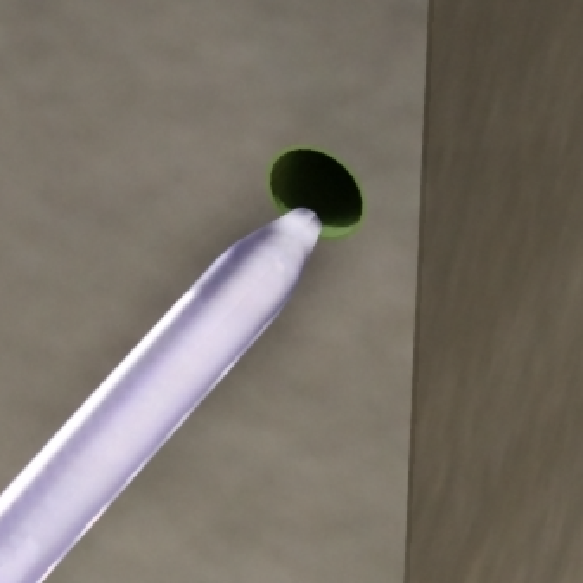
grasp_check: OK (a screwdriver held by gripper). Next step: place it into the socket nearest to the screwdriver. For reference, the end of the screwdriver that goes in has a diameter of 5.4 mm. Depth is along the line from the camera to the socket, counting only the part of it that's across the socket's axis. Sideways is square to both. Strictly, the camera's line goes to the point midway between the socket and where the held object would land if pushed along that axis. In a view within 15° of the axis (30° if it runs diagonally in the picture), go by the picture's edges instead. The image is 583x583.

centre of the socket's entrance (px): (316, 193)
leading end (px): (306, 222)
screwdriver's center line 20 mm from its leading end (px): (157, 389)
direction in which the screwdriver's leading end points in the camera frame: [0.43, -0.55, 0.72]
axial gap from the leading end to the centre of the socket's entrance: 5.0 mm
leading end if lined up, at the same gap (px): (283, 232)
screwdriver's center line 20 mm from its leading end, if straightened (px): (169, 388)
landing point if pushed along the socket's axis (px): (338, 182)
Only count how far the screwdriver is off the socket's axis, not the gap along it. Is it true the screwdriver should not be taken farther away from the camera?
No
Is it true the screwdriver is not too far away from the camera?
Yes
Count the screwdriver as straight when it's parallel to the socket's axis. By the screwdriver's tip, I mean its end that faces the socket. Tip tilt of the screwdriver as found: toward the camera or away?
As found, the tip is tilted 2° toward the camera.
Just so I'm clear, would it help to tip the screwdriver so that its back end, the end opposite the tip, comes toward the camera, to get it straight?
Yes
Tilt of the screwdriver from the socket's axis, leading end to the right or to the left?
right
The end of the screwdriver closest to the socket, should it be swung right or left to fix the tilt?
It should be swung left.
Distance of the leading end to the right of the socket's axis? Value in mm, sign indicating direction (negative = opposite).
0.7
